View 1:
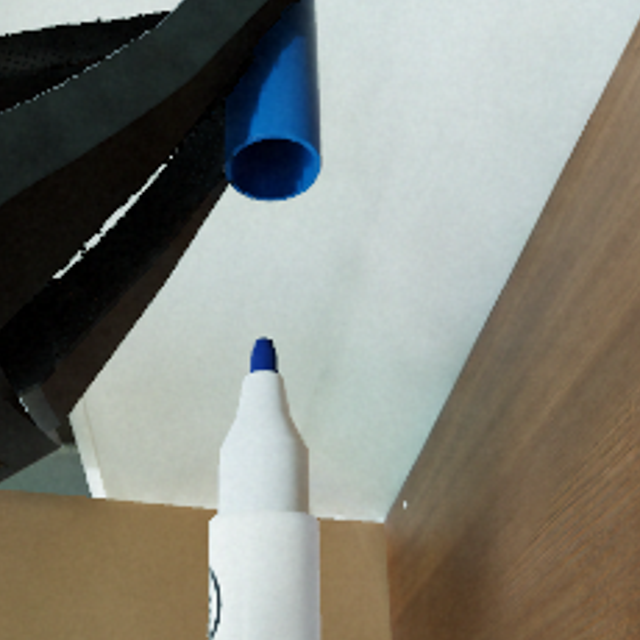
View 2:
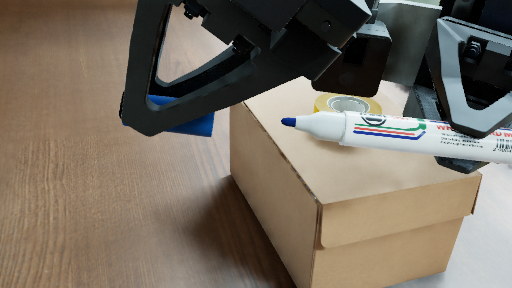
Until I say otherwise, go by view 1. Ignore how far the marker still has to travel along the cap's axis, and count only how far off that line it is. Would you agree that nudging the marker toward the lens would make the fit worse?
Yes
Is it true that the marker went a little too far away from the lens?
No
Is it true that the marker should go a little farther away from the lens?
Yes
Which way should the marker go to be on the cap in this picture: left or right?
right
